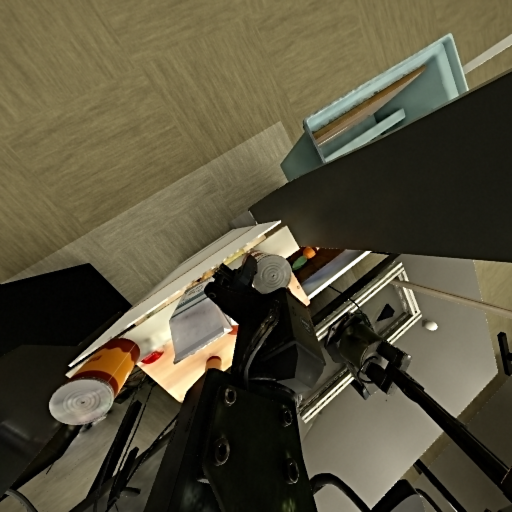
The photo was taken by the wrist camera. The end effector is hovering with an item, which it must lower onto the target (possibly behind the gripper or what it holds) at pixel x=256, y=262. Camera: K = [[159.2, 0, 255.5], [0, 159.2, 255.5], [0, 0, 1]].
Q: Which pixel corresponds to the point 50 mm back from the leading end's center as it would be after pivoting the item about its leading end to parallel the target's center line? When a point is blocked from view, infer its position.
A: (268, 274)
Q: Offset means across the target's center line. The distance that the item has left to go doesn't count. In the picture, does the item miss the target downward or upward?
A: It misses downward in the picture.
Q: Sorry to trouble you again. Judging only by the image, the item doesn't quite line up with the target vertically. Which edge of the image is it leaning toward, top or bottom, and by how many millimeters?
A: Bottom, 3.3 mm
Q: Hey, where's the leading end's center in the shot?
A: (256, 265)
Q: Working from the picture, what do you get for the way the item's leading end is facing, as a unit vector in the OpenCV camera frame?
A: [-0.26, -0.12, 0.96]
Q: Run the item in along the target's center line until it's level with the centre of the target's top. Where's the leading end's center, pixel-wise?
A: (256, 265)
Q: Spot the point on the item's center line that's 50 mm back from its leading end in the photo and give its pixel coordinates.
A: (269, 273)
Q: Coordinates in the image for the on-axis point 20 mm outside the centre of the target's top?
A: (260, 265)
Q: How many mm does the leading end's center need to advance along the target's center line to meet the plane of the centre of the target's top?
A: Hard to tell at this size: probably 0 to 7 mm. A closer look would help.
